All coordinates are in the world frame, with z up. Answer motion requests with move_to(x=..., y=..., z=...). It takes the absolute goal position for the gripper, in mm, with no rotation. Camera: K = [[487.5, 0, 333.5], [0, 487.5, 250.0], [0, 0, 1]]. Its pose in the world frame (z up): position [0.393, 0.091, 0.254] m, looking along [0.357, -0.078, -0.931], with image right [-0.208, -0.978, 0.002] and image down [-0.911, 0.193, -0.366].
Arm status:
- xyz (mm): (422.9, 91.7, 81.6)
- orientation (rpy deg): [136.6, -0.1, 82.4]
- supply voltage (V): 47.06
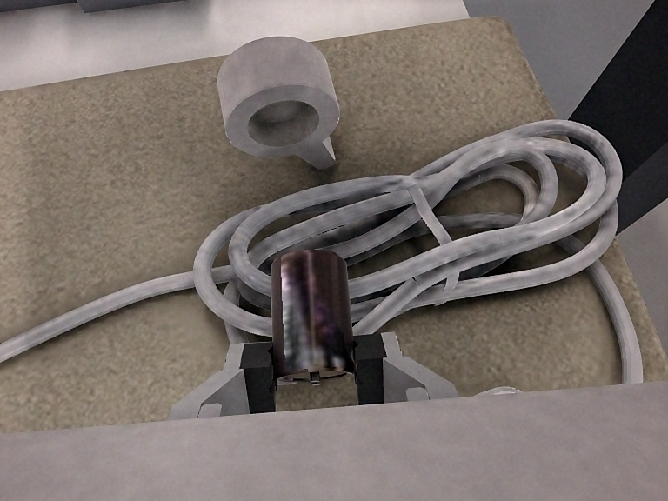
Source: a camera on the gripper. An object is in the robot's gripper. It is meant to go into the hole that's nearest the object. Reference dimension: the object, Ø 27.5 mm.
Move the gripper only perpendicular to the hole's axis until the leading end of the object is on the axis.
move_to(x=422.9, y=89.5, z=76.4)
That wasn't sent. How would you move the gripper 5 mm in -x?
move_to(x=417.9, y=91.7, z=81.6)
